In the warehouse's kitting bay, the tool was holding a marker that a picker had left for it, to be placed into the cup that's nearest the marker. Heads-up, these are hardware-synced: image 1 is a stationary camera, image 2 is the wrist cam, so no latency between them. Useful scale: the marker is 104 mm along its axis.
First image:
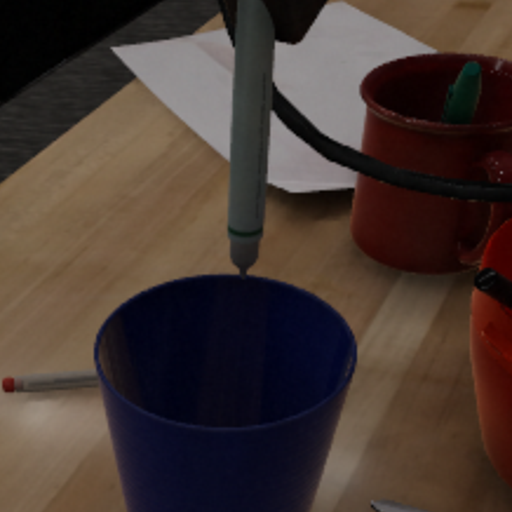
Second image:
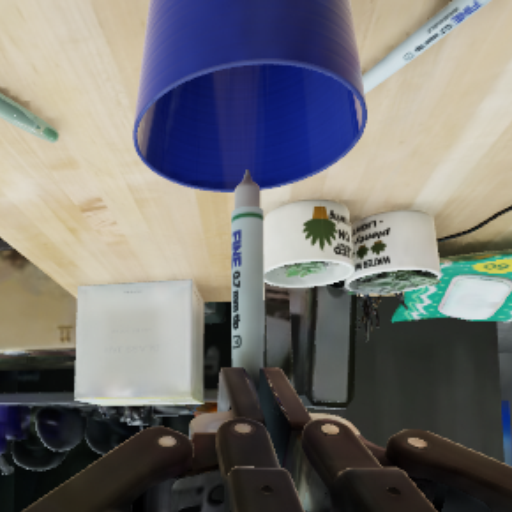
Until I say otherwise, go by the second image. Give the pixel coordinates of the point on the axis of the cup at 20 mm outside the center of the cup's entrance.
(245, 193)
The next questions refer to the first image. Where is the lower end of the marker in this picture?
(242, 278)
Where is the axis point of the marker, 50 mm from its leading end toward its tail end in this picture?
(251, 115)
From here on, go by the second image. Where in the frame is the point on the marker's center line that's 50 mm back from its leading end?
(247, 315)
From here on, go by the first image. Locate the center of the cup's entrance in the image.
(223, 344)
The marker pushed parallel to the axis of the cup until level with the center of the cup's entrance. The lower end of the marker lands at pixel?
(240, 325)
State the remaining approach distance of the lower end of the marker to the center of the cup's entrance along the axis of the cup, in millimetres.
17.2 mm
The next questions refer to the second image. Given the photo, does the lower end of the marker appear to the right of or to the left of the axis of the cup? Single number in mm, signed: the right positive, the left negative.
0.6
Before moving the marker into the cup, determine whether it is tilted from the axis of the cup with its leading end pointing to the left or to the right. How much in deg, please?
right, 0.2 degrees
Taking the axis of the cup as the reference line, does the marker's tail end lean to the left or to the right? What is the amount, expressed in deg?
left, 0.2 degrees
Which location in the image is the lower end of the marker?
(247, 169)
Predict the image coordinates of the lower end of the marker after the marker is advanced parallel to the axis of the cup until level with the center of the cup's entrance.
(246, 121)
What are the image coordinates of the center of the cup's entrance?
(245, 140)
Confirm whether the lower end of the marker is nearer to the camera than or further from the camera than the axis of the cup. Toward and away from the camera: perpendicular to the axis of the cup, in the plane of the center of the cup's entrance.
nearer
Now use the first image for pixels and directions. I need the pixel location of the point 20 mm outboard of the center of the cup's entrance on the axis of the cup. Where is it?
(225, 289)
